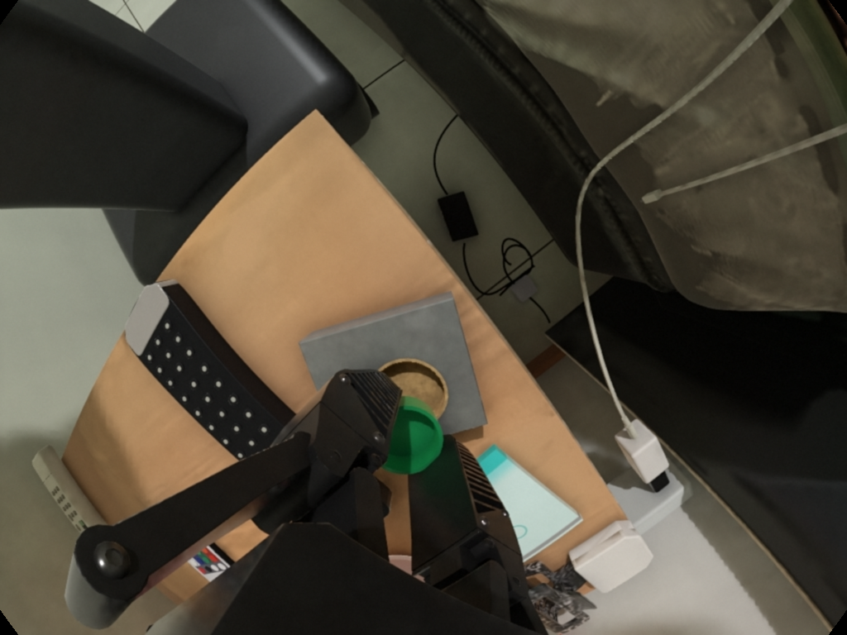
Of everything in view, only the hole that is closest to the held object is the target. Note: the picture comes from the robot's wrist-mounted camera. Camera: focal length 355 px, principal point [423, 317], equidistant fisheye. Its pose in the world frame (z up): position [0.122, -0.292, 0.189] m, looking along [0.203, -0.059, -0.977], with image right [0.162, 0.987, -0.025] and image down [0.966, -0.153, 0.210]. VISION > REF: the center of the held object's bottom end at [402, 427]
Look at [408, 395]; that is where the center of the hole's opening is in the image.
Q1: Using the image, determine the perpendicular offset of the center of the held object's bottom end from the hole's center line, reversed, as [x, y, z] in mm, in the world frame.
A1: [-11.6, 3.9, 0.0]
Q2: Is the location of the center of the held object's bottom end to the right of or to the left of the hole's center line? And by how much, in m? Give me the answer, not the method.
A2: 0.000 m
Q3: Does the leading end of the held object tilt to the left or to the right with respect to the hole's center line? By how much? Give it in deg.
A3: left, 7°
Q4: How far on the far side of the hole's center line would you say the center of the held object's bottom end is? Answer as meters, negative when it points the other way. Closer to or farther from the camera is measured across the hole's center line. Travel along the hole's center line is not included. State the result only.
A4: +0.012
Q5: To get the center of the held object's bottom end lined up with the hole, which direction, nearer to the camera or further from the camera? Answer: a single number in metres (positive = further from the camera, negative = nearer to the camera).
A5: -0.012
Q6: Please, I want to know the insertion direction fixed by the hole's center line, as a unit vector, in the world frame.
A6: [0.00, 0.00, -1.00]
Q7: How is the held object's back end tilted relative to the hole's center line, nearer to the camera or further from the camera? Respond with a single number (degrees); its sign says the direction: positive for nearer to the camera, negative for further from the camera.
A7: +9
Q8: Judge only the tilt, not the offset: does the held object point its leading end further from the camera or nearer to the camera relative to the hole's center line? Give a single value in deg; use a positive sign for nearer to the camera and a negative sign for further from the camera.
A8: -9
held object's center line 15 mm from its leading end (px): [405, 441]
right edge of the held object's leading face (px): [437, 431]
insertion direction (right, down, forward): [0.03, -0.21, 0.98]
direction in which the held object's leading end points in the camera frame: [-0.11, -0.07, 0.99]
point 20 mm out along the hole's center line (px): [404, 417]
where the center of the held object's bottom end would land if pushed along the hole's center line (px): [404, 419]
